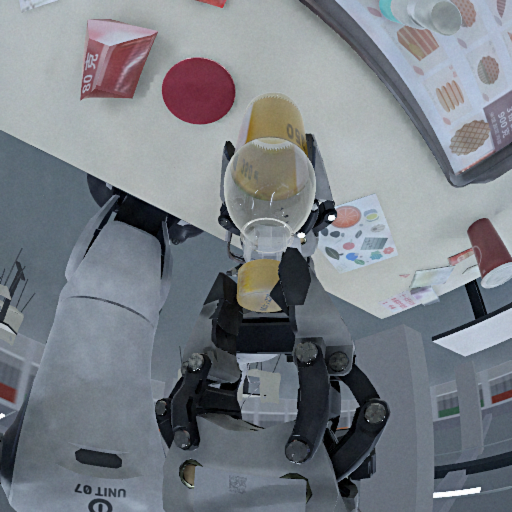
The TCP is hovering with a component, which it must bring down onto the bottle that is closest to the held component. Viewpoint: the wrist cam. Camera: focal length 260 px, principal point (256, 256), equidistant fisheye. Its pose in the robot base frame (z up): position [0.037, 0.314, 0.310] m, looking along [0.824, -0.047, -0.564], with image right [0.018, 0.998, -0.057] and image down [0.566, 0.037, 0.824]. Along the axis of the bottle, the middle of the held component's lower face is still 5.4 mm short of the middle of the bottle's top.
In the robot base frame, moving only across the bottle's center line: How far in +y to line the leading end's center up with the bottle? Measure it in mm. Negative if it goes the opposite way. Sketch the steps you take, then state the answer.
Move right ≈ -0.1 mm, along [0.01, 1.00, 0.00]
Move away from the camera ≈ -4.3 mm, along [1.00, -0.01, 0.00]
y: -0.1 × 1.0 + -4.3 × -0.01 = -0.1 mm
Final answer: -0.1

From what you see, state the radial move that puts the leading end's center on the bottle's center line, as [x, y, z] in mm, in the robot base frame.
[-4.3, -0.1, 0.0]

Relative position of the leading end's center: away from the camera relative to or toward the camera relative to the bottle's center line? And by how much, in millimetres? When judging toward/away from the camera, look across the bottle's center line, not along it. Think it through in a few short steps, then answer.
Leading end at (265, 273), bottle at (265, 260)
Gap along the axis ≈ 5.4 mm
Pushed straight on, it lands at (265, 264)
Its miss has a component of 4.4 px away from the camera
Scale that way ≈ 1.02 px/mm
Offset = 4.4 / 1.02 = 4.3 mm
Final answer: away, 4.3 mm

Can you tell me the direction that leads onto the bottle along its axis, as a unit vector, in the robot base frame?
[0.00, 0.00, -1.00]

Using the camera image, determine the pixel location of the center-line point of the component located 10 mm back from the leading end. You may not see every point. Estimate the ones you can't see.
(265, 290)

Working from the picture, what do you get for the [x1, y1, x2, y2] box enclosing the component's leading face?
[238, 258, 292, 285]

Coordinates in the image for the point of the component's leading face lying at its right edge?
(292, 273)

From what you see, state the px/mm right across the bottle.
1.9

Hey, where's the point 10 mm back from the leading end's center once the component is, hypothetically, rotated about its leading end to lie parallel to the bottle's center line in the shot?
(264, 290)

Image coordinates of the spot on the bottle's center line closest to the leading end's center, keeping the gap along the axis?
(265, 269)
